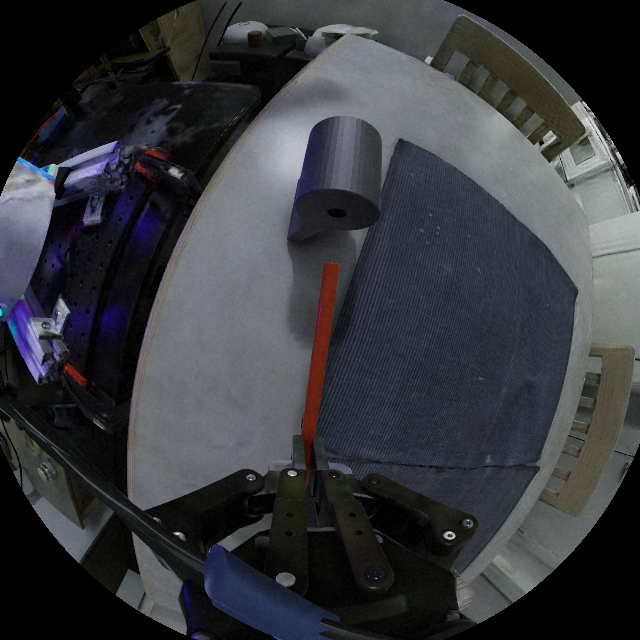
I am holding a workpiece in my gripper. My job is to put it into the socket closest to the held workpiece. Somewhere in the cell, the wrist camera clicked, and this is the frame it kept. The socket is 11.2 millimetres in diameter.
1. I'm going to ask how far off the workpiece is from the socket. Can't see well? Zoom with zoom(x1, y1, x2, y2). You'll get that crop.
zoom(230, 190, 390, 350)
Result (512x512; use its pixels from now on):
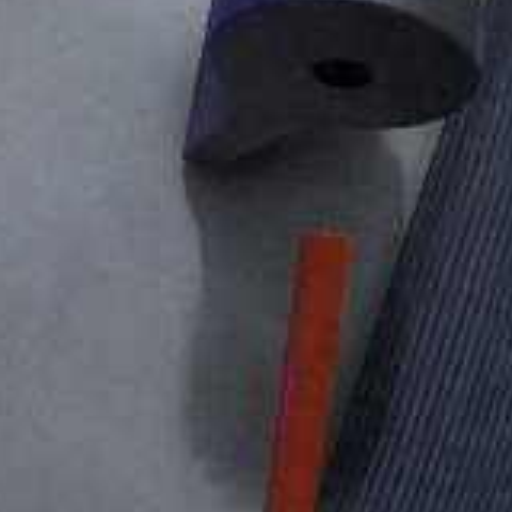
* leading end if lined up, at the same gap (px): (322, 238)
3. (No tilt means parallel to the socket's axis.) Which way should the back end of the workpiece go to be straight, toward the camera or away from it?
Toward the camera, by 9°.
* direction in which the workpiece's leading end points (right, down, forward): [0.13, -0.98, -0.12]
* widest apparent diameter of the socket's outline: 63 px
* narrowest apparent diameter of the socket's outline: 29 px
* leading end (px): (325, 234)
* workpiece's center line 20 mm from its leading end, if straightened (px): (310, 354)
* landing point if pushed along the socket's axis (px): (345, 68)
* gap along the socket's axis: 31.4 mm
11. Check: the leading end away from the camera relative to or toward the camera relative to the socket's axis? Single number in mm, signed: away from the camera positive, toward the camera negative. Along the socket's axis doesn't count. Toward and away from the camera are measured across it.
-2.5
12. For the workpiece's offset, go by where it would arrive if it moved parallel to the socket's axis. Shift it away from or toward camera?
Away
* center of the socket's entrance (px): (342, 74)
